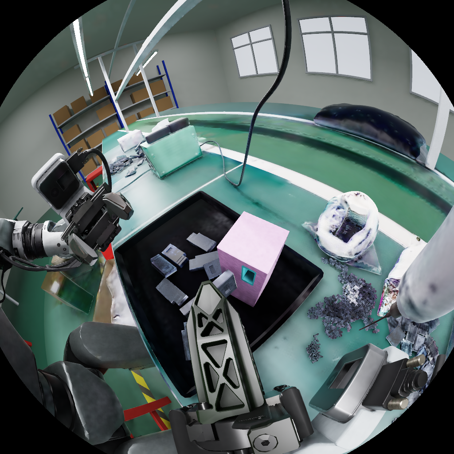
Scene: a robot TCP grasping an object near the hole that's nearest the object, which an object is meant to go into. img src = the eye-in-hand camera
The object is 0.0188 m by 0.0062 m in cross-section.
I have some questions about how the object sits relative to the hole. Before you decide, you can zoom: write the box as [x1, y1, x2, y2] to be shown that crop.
[170, 240, 280, 350]
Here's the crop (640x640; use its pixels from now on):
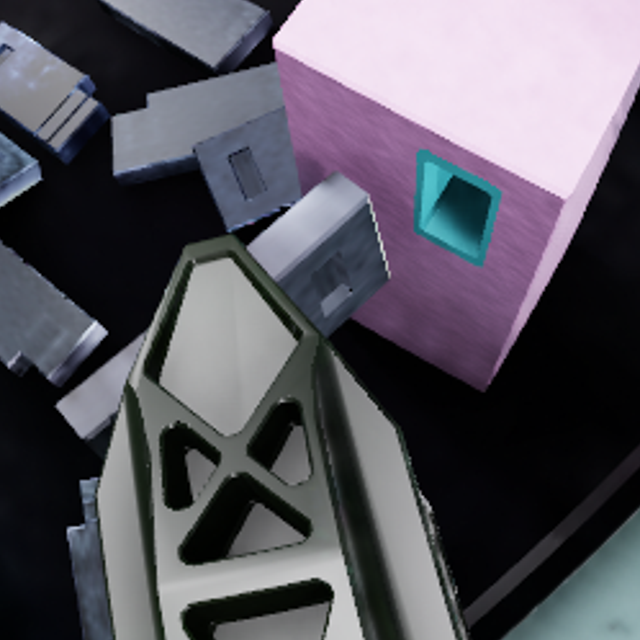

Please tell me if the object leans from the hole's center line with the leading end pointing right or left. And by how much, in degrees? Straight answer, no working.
Right, 13.5°

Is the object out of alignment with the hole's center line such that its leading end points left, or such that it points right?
Right

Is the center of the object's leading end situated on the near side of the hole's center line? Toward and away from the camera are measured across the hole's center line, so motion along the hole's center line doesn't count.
No

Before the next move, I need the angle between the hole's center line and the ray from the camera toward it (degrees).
69.8°

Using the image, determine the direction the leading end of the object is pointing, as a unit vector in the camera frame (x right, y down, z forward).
[0.72, -0.54, 0.45]

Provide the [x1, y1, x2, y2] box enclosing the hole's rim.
[419, 159, 492, 259]

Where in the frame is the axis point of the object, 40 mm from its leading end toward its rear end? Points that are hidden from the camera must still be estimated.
(110,445)

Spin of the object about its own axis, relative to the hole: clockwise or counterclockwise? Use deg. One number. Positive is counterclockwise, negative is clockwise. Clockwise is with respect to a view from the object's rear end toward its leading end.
13.8

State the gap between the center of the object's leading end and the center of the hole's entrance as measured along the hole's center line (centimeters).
0.41 cm

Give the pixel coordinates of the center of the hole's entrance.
(453,213)

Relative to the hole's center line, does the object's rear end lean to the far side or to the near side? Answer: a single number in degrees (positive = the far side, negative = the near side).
-1.1

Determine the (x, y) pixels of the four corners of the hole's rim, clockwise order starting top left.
(425,159), (492,195), (477,259), (419,228)

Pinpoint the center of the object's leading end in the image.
(364,226)

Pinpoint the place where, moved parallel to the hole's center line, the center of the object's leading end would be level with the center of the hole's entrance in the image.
(382,199)

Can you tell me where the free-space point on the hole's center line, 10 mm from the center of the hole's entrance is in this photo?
(408,285)

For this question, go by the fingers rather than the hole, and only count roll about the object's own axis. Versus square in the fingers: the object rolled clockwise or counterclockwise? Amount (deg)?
Counterclockwise, 2.9°
